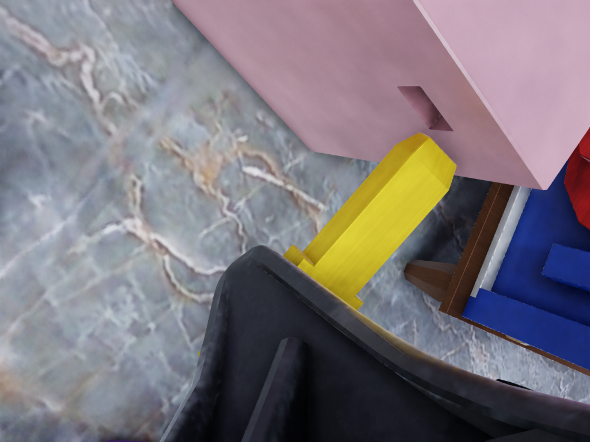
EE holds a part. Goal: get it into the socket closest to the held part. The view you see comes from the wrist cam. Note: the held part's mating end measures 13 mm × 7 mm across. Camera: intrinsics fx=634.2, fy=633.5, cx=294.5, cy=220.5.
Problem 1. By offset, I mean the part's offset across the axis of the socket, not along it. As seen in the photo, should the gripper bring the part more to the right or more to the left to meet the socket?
It should bring it more to the left.

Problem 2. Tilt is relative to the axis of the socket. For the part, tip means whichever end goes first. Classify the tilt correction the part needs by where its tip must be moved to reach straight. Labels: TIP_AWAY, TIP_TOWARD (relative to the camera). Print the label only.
TIP_AWAY

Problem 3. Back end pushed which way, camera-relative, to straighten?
Toward the camera.

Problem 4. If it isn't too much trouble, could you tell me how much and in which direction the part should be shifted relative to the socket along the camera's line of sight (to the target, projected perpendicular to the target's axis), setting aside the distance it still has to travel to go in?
2.9 mm away from the camera

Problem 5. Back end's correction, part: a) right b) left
a
